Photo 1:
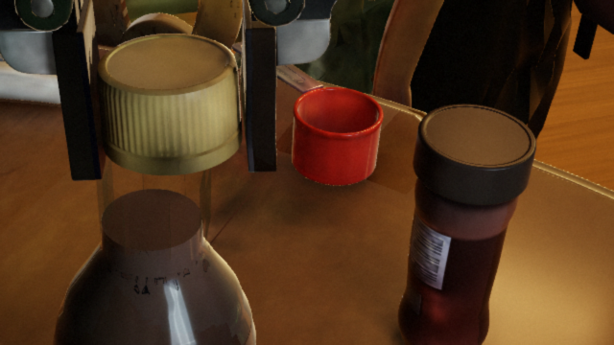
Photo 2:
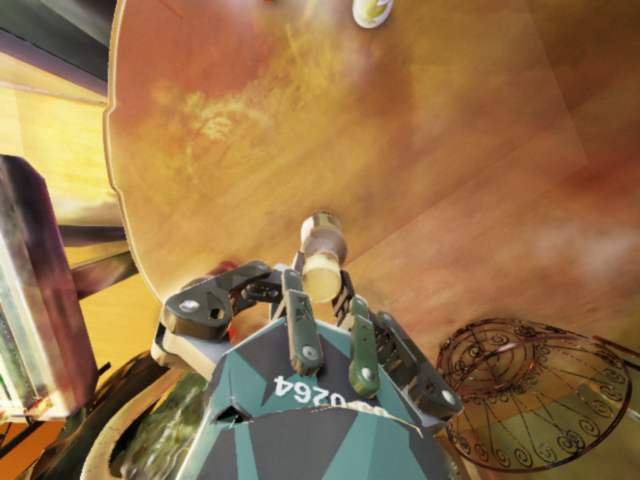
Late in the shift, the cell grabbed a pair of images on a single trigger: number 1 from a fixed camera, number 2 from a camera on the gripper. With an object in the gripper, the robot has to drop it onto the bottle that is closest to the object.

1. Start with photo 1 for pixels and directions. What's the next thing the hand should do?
Swing the object's tail end 3 degrees right and 4 degrees to the near side, pivoting on its leading end. Shift the object 4.6 mm left and 1.7 mm to the near side. Then push it straight on.
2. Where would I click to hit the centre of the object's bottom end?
[172, 138]
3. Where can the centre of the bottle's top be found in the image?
[154, 171]
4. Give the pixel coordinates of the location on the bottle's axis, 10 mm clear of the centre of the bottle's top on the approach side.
[153, 137]
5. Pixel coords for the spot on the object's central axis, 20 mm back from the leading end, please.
[167, 62]
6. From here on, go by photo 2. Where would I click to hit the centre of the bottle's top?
[325, 269]
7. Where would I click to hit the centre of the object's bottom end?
[320, 272]
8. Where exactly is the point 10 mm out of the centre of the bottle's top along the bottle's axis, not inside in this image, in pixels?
[325, 273]
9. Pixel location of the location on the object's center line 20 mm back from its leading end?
[320, 285]
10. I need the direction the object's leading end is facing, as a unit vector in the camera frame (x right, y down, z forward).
[-0.02, -0.32, 0.95]
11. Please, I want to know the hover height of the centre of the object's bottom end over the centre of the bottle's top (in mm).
8.3 mm
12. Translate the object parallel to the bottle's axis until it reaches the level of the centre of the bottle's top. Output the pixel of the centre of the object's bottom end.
[320, 268]
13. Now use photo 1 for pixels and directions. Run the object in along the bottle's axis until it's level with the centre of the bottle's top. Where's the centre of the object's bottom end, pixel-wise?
[173, 166]
